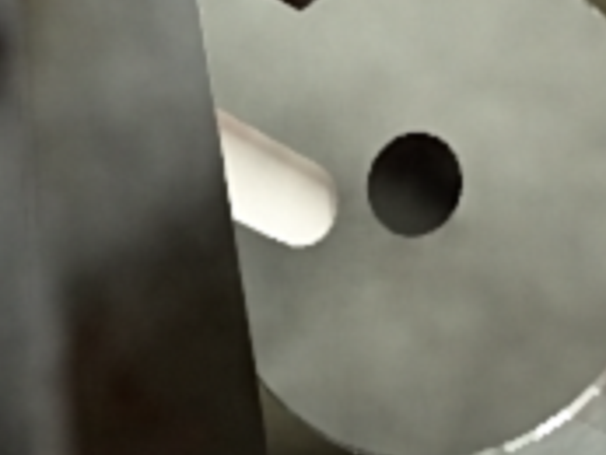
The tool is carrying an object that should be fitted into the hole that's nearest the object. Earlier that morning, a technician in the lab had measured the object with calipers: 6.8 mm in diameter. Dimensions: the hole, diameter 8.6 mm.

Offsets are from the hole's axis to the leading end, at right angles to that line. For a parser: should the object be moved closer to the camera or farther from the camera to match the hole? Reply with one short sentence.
It should be moved closer to the camera.

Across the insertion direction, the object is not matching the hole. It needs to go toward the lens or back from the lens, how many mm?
Toward the lens, 4.5 mm.

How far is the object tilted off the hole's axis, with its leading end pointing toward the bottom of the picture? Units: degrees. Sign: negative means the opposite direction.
-1

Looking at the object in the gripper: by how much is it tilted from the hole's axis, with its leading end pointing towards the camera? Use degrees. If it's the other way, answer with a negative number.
-2
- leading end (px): [303, 204]
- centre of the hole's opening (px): [413, 183]
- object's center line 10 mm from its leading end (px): [239, 171]
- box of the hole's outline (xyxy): [366, 132, 462, 237]
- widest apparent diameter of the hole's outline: 106 px
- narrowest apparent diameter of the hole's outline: 94 px
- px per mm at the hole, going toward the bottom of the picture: 12.1
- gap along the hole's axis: 5.7 mm
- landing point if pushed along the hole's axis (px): [337, 224]
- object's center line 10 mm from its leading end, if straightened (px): [237, 167]
